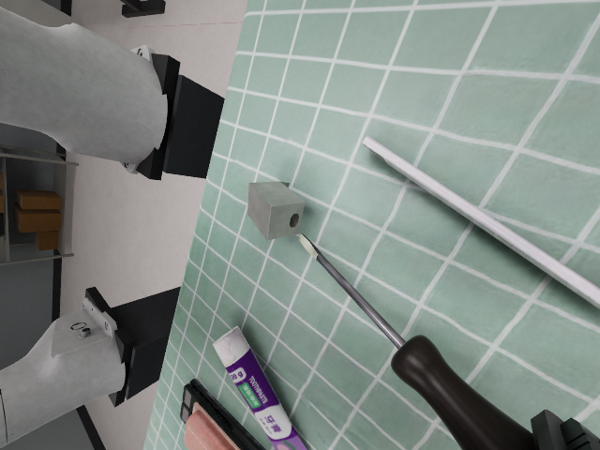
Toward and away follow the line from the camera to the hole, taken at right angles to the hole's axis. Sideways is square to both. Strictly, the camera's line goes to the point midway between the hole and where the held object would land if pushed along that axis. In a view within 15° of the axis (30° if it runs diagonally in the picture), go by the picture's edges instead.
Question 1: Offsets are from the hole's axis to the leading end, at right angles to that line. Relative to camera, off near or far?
Far
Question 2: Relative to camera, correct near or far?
Near
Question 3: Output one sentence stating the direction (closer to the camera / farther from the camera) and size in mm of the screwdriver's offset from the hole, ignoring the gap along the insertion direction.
The screwdriver is 8 mm farther from the camera.
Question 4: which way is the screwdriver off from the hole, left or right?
left
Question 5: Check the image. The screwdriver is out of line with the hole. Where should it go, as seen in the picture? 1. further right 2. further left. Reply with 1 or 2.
1
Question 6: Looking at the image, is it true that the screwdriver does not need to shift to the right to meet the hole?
No
